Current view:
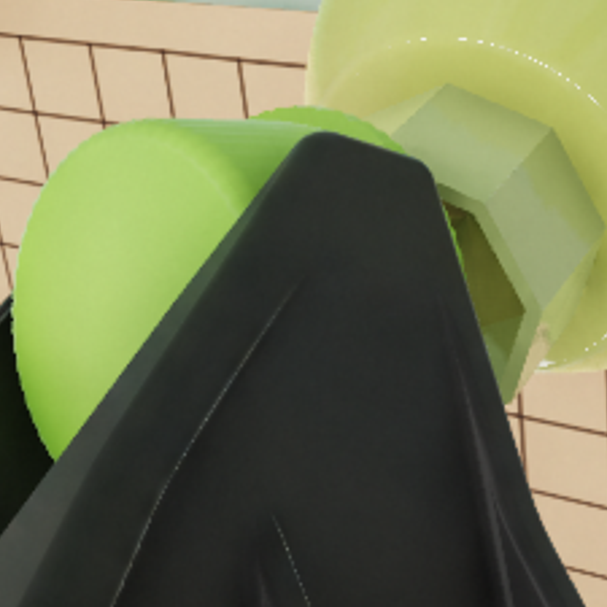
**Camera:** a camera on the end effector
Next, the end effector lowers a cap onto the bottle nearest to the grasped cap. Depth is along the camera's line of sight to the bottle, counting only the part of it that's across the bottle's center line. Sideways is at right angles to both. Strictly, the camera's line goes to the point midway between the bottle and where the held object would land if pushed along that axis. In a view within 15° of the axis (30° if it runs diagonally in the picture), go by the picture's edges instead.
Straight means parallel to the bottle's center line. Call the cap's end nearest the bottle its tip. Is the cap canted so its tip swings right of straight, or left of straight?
Right
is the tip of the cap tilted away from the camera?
yes
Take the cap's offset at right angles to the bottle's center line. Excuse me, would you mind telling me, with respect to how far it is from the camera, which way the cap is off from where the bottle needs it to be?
Too near the camera
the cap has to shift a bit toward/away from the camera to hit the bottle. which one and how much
away, 1 mm
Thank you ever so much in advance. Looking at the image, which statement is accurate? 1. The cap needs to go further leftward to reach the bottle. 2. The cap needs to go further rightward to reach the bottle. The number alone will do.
2
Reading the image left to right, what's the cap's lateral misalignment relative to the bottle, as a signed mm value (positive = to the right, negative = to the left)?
-5 mm
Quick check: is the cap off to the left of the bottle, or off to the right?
It's off to the left.
